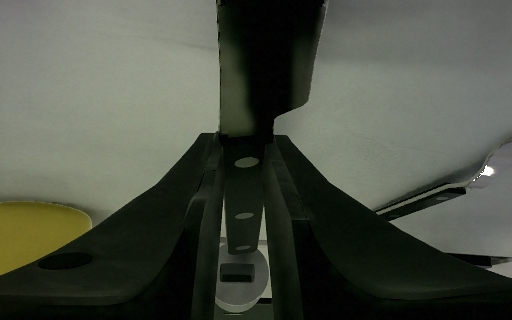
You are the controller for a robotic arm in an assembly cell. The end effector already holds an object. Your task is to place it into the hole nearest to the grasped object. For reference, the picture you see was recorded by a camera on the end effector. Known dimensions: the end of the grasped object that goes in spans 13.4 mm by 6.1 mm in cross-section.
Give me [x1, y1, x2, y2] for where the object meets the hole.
[170, 200, 280, 310]
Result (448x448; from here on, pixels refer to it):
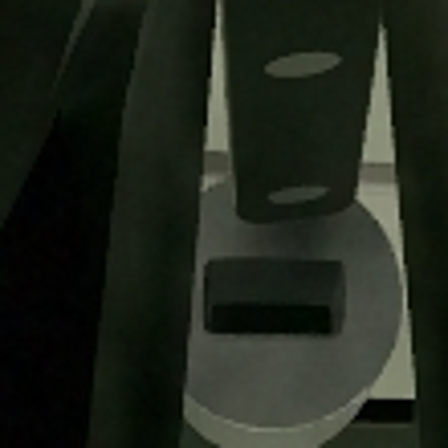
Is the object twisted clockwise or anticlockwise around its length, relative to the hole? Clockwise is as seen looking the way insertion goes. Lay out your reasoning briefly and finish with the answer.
Across its leading end, its midline runs from (255, 203) to (329, 193)
Matched to the hole, that would run from (254, 197) to (330, 199)
So it's rolled about 9° anticlockwise
=> Anticlockwise
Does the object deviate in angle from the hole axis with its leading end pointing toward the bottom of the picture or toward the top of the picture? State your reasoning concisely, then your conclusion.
Leading end at (292, 198)
50 mm back along its center line: (298, 62)
If it were straight, that would be at (305, 94)
The difference has a component of 32.1 px toward the top of the picture
At about 11.08 px/mm, that's 32.1 / 11.08 = 2.9 mm
Its back end leans asin(2.9 / 50) = 3° that way, so its leading end points toward the bottom of the picture
=> Down
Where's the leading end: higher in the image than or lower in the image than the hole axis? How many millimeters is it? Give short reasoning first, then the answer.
Leading end at (292, 198), hole at (274, 296)
Gap along the axis ≈ 1.2 mm
Pushed straight in, it lands at (292, 200)
Its miss has a component of 96.3 px toward the top of the picture
Scale that way ≈ 9.11 px/mm
Offset = 96.3 / 9.11 = 10.6 mm
=> Higher, 10.6 mm
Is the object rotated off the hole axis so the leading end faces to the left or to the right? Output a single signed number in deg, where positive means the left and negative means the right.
-1
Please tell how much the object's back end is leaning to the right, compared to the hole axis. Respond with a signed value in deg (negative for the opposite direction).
-1
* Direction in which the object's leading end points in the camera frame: [-0.04, 0.40, 0.91]
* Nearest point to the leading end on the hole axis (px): (274, 295)
